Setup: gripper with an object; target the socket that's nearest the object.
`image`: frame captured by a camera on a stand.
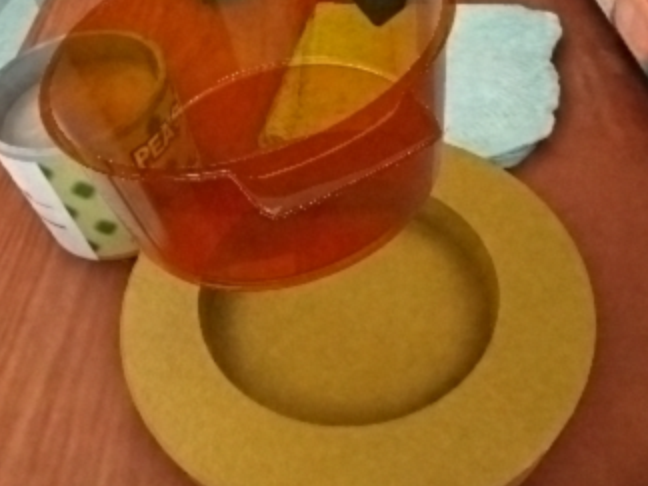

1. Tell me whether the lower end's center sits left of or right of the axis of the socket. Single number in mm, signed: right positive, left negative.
-13

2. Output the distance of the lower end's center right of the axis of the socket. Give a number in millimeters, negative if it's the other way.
-13

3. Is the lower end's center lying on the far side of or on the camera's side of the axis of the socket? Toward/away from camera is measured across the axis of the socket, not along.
Far side

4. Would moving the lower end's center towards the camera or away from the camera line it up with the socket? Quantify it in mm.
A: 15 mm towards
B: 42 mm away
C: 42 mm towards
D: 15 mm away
A

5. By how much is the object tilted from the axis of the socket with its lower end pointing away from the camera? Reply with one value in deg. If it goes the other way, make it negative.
-1.5

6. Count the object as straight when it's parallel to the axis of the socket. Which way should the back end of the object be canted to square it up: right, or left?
It should be canted right.

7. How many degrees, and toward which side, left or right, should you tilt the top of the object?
4.8 degrees, right
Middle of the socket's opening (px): [342, 283]
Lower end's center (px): [276, 160]
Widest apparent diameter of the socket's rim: 302 px
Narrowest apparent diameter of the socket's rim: 248 px
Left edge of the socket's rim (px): [197, 305]
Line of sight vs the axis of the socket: 34.7 degrees
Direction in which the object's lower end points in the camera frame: [0.23, 0.58, 0.78]
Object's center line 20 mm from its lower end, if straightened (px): [263, 96]
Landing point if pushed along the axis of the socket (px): [294, 251]
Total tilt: 5.0 degrees
